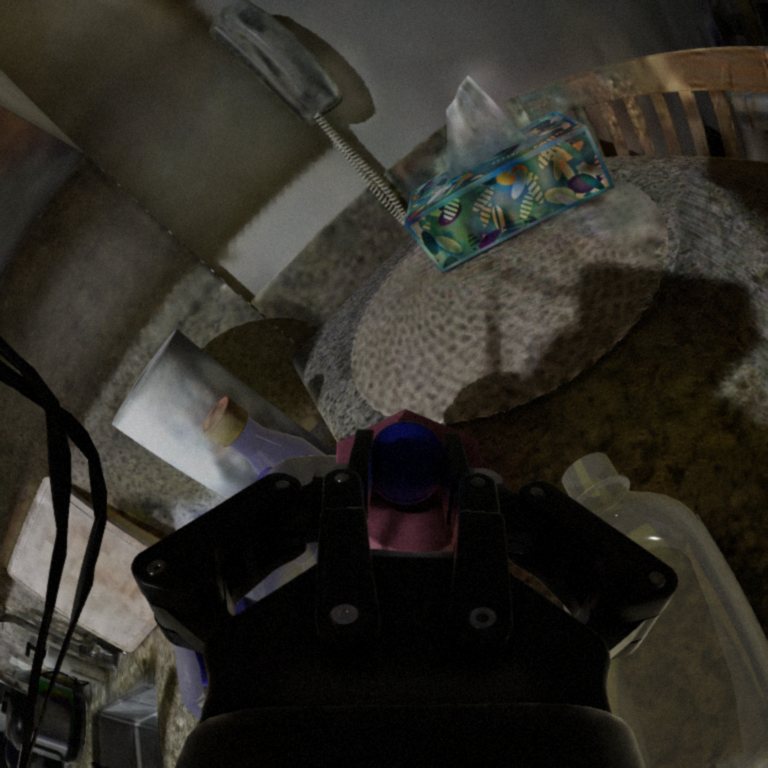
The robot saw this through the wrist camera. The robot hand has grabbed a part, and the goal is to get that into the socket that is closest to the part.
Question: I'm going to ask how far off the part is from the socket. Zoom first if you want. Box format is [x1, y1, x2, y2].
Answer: [320, 410, 470, 560]
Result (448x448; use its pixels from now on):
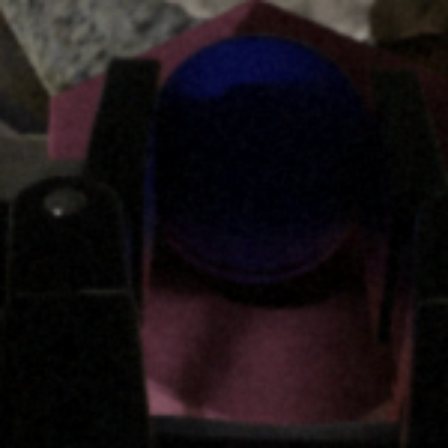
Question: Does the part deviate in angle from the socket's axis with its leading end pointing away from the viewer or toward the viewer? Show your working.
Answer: Leading end at [254, 185]
20 mm back along its center line: [262, 118]
If it were straight, that would be at [267, 113]
The difference has a component of 5.4 px toward the viewer
At about 6.47 px/mm, that's 5.4 / 6.47 = 0.8 mm
Its rear end leans asin(0.8 / 20) = 2° that way, so its leading end points away from the viewer
Answer: away
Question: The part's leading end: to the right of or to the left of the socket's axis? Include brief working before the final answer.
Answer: Leading end at [254, 185], socket at [276, 202]
Gap along the axis ≈ 4.7 mm
Pushed straight in, it lands at [251, 200]
Its miss has a component of 24.3 px to the left
Scale that way ≈ 6.71 px/mm
Offset = 24.3 / 6.71 = 3.6 mm
Answer: left
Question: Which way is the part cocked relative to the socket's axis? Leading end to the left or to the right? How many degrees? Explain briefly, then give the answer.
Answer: Leading end at [254, 185]
20 mm back along its center line: [262, 118]
If it were straight, that would be at [267, 113]
The difference has a component of 3.8 px to the left
At about 7.66 px/mm, that's 3.8 / 7.66 = 0.5 mm
Its rear end leans asin(0.5 / 20) = 1° that way, so its leading end points to the right
Answer: 1° right
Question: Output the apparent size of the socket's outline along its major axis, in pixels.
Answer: 231
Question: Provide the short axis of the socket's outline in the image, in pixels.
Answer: 203
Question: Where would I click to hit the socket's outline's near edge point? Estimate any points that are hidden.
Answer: [255, 307]
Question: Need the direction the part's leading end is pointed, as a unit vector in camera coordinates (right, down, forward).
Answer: [0.00, 0.64, 0.77]
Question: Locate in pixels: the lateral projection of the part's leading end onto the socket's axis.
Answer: [279, 187]
